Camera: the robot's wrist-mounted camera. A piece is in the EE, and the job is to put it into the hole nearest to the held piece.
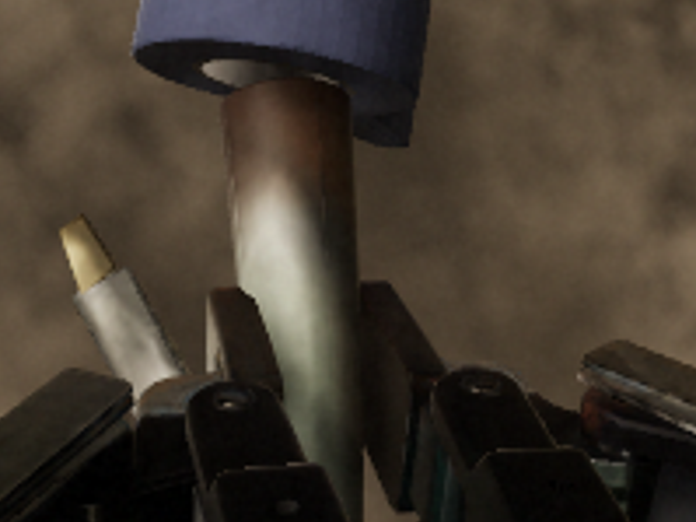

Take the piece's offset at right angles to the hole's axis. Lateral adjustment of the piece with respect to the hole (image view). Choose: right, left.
Left
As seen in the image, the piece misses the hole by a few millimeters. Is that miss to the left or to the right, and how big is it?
To the right, 2.6 mm
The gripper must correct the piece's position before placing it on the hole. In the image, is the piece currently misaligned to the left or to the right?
To the right
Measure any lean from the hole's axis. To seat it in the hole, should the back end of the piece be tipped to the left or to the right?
left
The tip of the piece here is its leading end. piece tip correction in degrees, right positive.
13
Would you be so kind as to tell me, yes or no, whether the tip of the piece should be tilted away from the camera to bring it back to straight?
No
